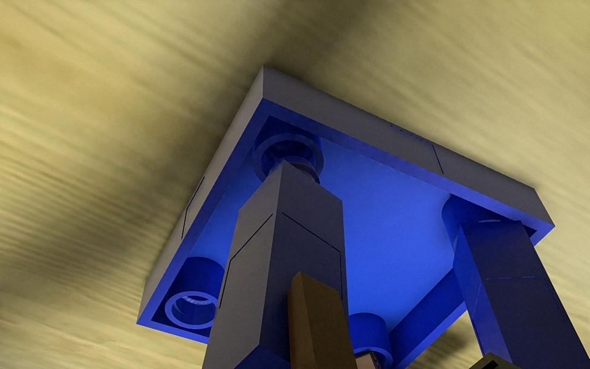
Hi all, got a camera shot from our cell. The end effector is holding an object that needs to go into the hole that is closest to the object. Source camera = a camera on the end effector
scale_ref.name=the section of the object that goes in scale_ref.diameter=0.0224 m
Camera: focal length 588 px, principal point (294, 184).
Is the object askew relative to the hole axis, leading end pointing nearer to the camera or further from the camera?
further
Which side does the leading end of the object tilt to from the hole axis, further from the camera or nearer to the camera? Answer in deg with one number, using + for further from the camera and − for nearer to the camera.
9
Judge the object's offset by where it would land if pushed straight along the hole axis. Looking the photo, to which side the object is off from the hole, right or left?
Right
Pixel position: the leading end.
(292, 175)
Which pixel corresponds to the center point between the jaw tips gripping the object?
(274, 329)
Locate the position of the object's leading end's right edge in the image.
(316, 175)
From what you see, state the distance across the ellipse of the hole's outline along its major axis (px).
55
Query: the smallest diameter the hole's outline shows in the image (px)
45
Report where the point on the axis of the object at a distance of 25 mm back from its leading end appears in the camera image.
(289, 205)
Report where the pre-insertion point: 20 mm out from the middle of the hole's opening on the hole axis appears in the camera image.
(289, 191)
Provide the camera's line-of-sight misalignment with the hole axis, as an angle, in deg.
36
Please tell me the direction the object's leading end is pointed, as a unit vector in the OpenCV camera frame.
[0.04, -0.49, 0.87]
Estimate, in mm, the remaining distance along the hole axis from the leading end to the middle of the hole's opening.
6 mm
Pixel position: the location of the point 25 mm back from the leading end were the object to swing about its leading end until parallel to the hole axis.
(294, 213)
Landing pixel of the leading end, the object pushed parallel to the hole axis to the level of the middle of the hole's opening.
(292, 167)
